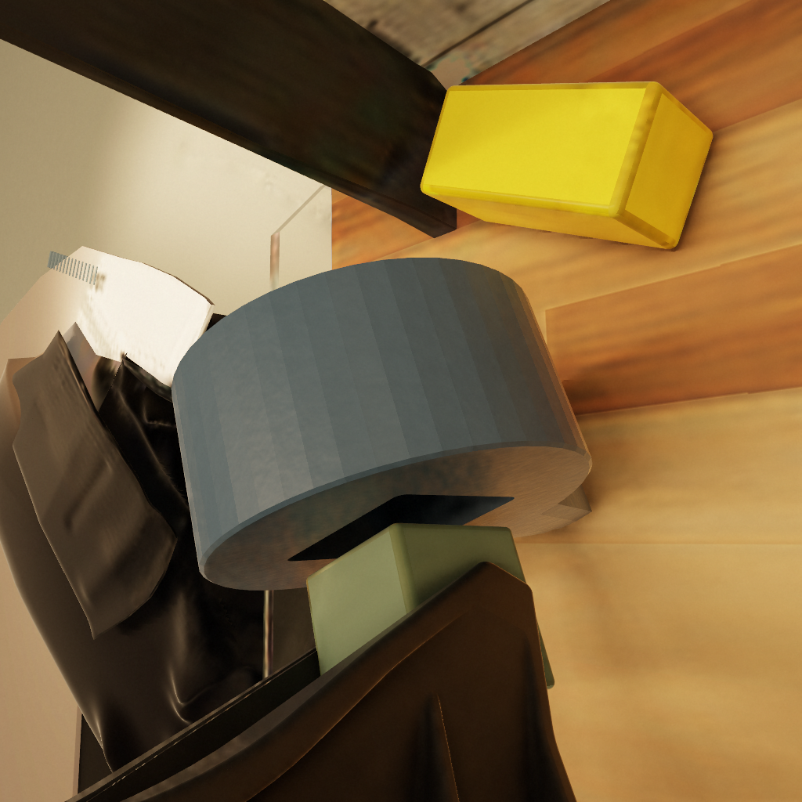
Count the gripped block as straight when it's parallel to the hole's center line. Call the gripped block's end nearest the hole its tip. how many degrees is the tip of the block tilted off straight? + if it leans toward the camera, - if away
-2.9°
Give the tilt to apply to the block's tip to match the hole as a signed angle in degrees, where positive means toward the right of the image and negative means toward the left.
-2.8°
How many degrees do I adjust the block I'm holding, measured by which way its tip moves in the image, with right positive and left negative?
-2.8°
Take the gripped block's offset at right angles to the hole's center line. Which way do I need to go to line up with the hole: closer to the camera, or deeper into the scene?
Closer to the camera.
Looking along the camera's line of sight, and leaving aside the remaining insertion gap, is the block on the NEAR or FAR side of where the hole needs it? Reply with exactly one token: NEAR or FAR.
FAR
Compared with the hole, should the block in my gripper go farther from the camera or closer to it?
It should go closer to the camera.
